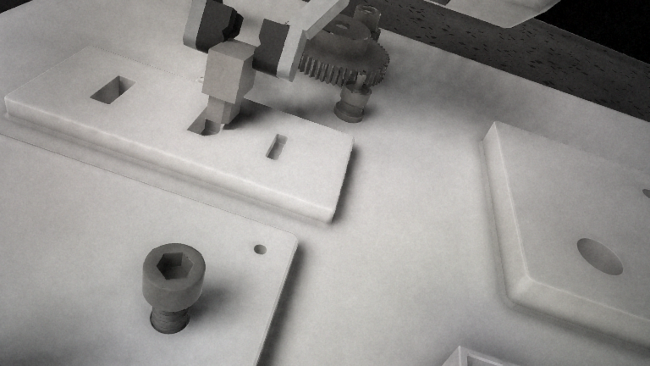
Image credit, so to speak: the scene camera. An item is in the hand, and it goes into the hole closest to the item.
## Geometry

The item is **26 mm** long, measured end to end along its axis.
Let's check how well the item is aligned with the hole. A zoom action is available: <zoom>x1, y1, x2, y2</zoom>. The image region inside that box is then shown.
<zoom>150, 30, 300, 180</zoom>
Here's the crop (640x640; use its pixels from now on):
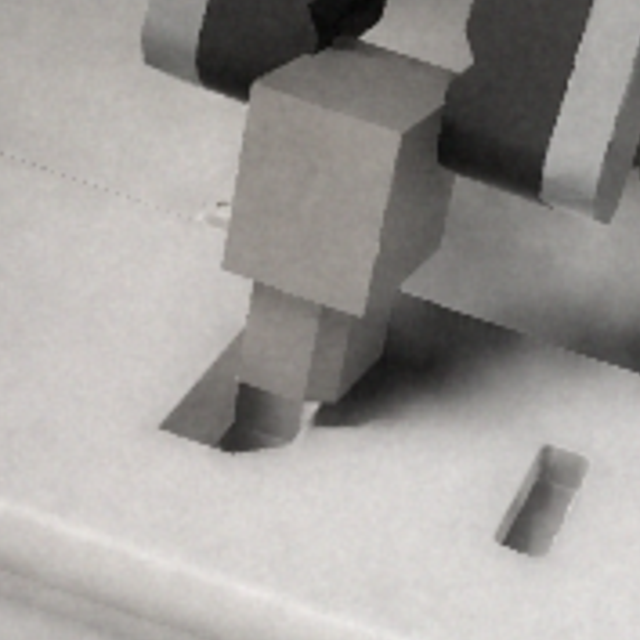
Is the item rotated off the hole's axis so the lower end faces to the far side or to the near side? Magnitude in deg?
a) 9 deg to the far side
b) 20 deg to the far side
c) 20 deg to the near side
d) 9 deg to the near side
d
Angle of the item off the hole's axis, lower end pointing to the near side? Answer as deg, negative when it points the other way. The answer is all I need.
9
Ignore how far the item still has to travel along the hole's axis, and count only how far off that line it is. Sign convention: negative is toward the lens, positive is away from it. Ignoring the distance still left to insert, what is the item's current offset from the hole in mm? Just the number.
3
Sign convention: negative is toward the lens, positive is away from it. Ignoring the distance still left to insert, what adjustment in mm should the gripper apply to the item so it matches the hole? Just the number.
-3
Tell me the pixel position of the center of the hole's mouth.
x=256, y=393
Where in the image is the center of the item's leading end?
x=315, y=363
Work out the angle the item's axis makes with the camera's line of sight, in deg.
66
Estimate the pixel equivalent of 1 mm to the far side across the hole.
6.5
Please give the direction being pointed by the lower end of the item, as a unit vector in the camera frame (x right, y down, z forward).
[-0.28, 0.83, 0.48]
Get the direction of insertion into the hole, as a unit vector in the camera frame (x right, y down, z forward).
[-0.27, 0.74, 0.62]
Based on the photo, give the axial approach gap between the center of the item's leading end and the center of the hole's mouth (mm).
2
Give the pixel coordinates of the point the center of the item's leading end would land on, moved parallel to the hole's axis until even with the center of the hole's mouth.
x=312, y=385
